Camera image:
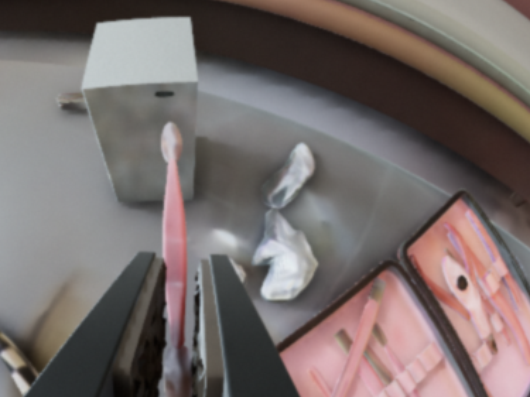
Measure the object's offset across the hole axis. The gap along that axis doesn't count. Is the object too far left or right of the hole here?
right
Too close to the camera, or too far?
Too close.
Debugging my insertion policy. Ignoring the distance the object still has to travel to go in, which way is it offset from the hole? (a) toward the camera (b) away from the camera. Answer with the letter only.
a
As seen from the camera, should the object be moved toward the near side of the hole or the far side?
far
